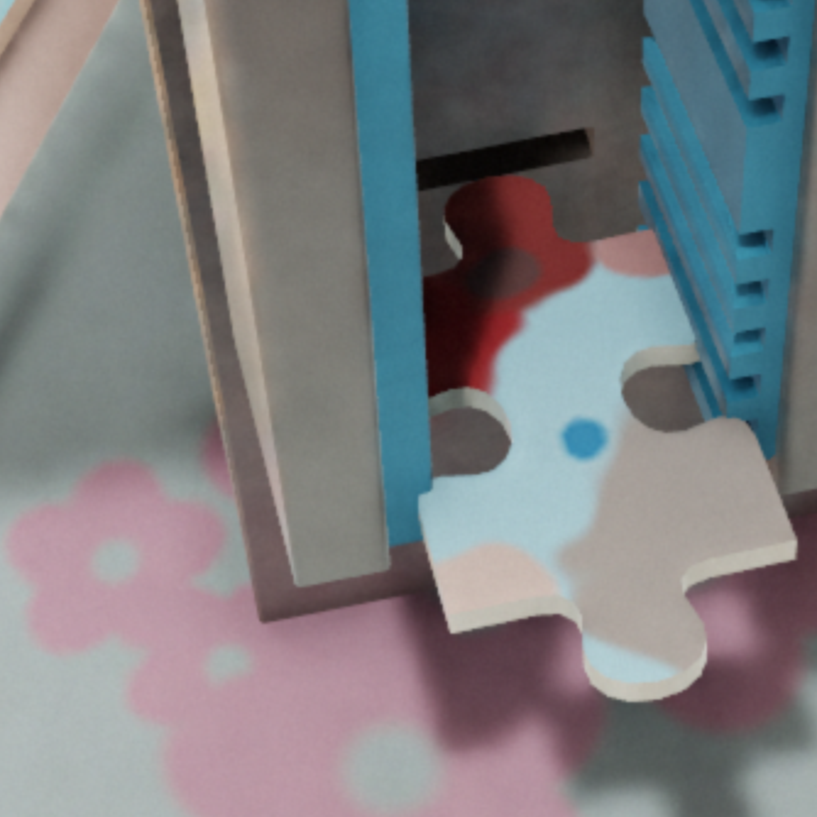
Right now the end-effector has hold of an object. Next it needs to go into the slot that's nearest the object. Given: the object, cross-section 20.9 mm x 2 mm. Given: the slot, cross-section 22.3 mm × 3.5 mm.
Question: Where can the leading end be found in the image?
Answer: (487, 186)

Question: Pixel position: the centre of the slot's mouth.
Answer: (433, 173)

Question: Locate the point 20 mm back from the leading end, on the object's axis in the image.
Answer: (562, 407)

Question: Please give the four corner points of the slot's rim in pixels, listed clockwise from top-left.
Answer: (270, 189), (594, 125), (593, 157), (274, 219)

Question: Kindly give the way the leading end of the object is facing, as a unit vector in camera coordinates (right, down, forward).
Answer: [-0.19, -0.76, 0.62]

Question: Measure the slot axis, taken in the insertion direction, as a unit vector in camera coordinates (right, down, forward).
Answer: [-0.18, -0.85, 0.50]

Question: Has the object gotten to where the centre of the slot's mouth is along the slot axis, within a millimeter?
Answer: No

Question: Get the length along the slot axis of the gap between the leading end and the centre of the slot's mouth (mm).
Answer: 4.6 mm

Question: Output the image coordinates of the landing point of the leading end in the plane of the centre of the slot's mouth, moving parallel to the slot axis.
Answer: (472, 132)

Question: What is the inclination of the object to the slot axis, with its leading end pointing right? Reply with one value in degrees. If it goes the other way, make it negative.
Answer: -2

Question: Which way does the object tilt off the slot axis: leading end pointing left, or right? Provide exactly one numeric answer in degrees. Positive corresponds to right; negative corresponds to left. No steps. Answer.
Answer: -2

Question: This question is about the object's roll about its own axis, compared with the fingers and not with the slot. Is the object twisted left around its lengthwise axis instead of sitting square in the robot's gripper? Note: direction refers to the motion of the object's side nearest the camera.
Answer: Yes

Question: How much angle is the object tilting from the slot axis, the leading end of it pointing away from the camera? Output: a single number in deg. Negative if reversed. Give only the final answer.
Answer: +9

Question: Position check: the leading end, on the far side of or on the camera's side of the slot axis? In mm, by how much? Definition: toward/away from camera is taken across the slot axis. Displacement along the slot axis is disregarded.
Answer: Camera's side, 3.2 mm
